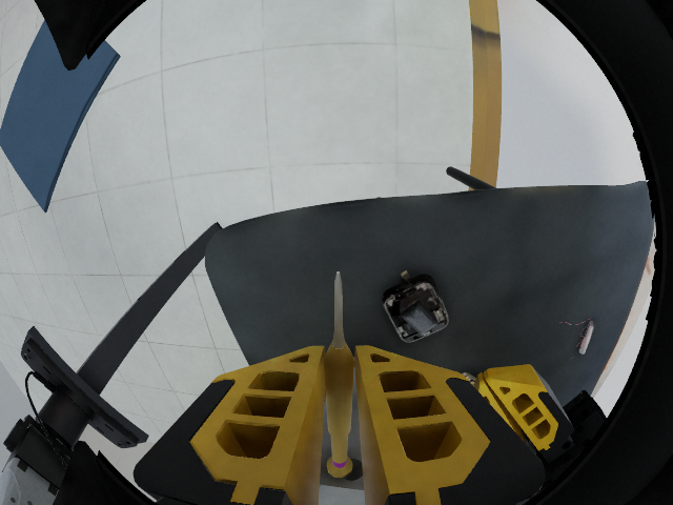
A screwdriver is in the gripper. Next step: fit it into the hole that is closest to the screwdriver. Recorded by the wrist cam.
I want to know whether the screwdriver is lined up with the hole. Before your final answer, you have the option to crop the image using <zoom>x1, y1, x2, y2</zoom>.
<zoom>270, 395, 380, 505</zoom>
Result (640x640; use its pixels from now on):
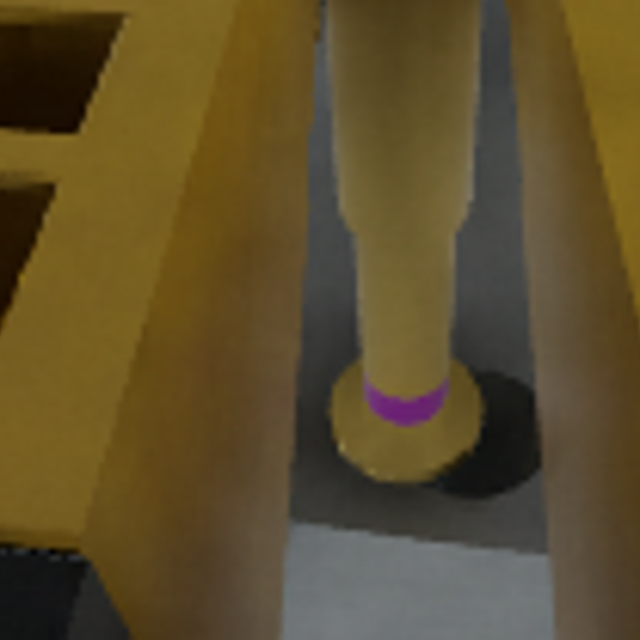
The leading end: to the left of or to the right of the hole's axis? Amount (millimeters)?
left, 6.4 mm
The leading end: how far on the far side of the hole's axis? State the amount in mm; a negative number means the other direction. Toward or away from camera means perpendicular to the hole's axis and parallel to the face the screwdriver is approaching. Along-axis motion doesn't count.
-0.5
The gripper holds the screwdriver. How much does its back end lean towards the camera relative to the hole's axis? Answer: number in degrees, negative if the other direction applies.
3
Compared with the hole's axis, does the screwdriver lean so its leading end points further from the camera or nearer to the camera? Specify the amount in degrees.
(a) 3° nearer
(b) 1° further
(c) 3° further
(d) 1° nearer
c
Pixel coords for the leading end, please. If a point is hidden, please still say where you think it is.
(406, 422)
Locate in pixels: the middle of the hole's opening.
(473, 432)
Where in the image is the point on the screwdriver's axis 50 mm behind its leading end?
(404, 190)
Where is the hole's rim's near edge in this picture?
(472, 499)
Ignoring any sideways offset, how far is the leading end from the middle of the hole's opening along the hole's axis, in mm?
3.5 mm
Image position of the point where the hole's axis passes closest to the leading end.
(474, 419)
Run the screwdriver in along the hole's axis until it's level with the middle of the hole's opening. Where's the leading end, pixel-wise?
(406, 435)
